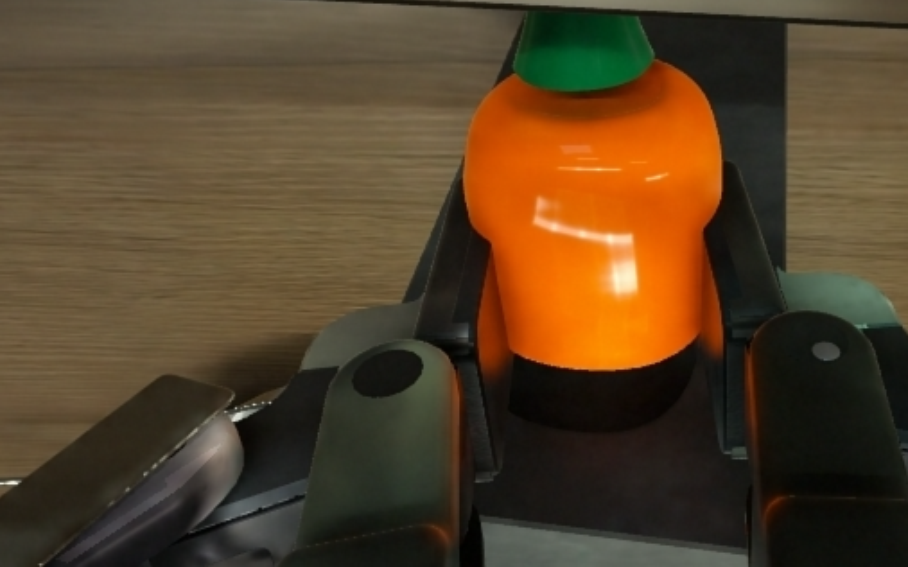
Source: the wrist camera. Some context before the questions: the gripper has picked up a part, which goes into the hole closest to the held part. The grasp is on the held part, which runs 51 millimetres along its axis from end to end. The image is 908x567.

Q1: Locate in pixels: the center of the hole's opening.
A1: [590, 336]

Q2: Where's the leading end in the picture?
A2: [602, 298]

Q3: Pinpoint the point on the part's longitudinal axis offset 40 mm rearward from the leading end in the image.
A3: [579, 43]

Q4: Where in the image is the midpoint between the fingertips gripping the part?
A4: [599, 231]

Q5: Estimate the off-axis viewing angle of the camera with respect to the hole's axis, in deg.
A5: 35 degrees

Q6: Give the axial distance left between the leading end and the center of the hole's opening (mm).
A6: 20.0 mm

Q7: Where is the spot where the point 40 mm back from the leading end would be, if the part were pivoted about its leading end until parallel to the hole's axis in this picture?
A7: [582, 78]

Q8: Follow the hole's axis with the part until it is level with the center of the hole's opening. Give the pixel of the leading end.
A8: [610, 375]

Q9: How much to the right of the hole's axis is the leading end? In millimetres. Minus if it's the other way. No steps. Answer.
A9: +2.4

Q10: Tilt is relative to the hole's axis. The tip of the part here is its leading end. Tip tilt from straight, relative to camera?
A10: 12° toward the camera.

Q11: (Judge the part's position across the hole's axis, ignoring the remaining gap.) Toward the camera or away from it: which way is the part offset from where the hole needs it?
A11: Toward

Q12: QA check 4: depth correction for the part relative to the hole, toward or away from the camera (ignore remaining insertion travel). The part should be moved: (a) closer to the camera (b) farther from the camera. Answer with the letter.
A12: b

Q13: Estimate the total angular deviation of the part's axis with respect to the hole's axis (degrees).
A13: 12 degrees

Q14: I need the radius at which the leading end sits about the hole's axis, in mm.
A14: 8.2 mm
